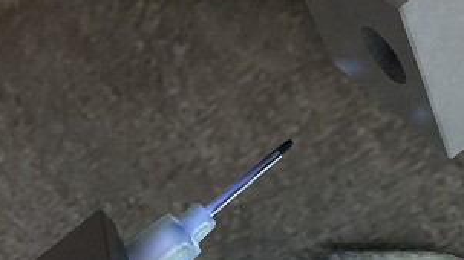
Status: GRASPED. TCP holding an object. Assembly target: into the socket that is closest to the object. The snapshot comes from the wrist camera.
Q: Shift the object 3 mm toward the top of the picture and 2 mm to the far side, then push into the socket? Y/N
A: No. Tilt the object's tail end 3.9 deg toward the top of the picture and 3.6 deg to the far side, pivoting on its leading end. Then make that move, and push it straight in.
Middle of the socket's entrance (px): (383, 55)
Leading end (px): (292, 140)
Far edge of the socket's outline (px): (375, 61)
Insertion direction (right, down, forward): [0.80, -0.59, 0.03]
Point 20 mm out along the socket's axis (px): (291, 122)
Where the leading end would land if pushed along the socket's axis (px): (394, 65)
